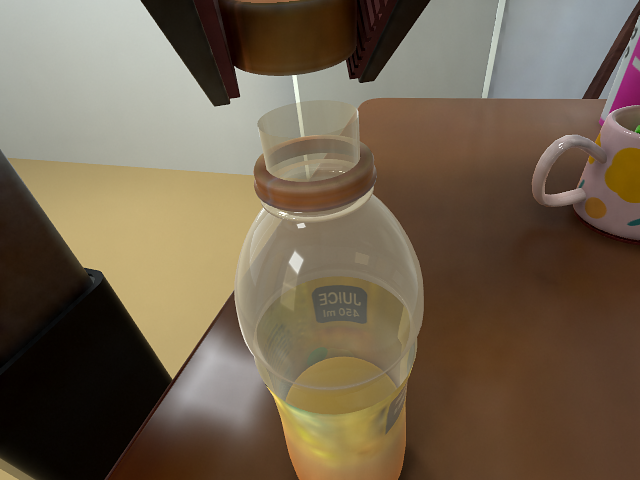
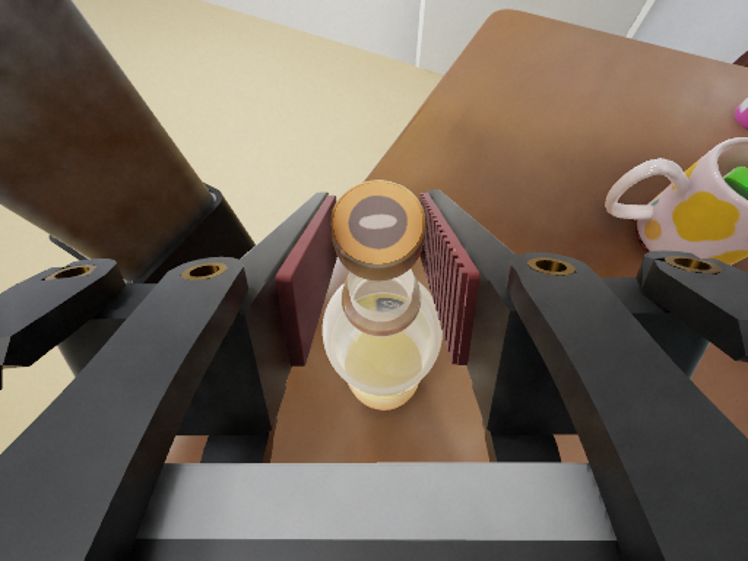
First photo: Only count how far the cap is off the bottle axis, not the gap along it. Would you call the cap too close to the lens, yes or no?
No
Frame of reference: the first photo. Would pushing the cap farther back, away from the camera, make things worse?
Yes
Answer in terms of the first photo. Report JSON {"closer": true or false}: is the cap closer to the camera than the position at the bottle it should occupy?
{"closer": false}
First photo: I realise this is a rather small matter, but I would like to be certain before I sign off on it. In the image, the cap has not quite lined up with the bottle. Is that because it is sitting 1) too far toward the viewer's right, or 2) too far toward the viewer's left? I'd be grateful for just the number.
2
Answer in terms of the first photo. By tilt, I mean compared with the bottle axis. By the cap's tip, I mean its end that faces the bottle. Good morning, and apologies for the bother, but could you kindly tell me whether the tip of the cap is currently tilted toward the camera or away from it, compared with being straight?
Away
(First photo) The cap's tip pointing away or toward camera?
away
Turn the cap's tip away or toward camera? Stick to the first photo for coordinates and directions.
toward
